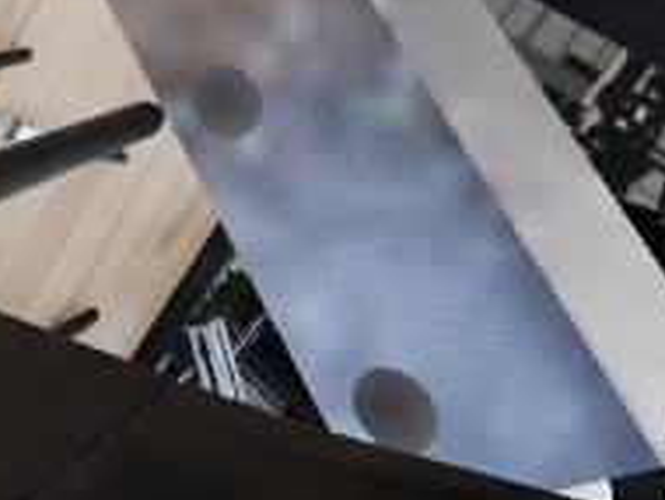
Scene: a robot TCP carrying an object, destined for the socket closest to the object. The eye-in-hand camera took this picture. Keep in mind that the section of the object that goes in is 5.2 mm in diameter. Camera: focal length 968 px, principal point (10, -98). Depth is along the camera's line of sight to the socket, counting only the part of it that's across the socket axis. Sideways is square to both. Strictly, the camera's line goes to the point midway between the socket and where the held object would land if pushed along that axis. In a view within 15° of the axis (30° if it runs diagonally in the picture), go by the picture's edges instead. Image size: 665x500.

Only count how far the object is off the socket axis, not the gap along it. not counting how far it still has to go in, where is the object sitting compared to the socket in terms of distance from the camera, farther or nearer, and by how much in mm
farther, 9.3 mm
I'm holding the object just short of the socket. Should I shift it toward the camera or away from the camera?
I should shift it toward the camera.
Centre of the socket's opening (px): (226, 102)
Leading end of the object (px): (155, 114)
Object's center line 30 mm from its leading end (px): (22, 166)
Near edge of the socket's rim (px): (258, 90)
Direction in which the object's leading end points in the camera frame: [0.62, -0.02, 0.78]
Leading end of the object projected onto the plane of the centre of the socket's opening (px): (166, 111)
